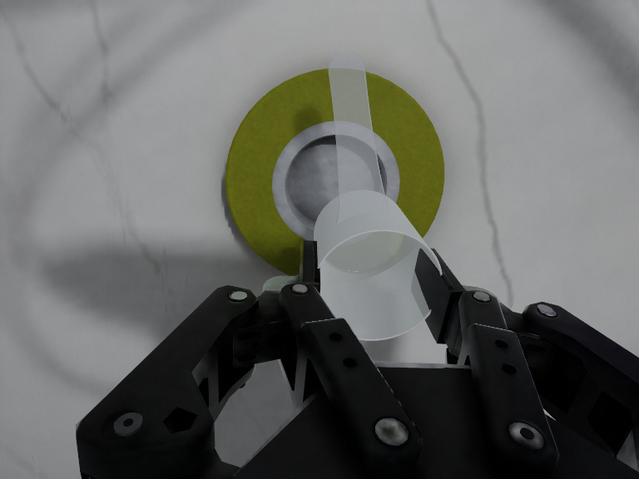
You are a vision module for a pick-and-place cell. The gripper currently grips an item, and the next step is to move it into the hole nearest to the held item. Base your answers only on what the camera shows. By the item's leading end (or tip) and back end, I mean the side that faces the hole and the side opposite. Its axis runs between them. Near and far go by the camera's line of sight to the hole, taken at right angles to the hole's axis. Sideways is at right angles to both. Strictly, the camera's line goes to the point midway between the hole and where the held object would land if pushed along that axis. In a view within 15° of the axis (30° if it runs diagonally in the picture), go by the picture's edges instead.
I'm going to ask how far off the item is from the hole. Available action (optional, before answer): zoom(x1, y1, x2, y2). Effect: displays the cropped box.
zoom(210, 80, 460, 330)
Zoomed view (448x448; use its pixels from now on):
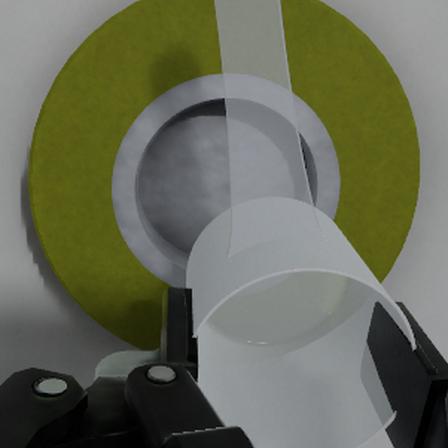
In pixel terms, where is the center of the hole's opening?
(226, 192)
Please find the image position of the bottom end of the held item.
(268, 273)
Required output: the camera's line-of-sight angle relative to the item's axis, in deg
26
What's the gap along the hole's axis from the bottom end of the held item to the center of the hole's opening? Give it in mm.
12.0 mm
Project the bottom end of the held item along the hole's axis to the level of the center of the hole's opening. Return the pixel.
(262, 258)
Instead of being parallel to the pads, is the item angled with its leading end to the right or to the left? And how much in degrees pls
0°
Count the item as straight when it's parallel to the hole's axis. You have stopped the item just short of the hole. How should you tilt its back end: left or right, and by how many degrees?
Right, 2°
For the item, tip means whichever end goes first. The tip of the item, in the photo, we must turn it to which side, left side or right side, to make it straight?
left
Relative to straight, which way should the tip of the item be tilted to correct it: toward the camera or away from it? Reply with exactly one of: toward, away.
away
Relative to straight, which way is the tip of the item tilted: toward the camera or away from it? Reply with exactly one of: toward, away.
toward
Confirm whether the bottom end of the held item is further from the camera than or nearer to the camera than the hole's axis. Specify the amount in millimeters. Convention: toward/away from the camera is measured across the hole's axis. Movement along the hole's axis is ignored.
21.3 mm further
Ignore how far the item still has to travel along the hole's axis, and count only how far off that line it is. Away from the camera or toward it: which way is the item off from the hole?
away
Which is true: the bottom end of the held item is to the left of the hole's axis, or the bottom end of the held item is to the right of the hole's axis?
right
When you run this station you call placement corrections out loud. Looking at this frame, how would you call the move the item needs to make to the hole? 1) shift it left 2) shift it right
1
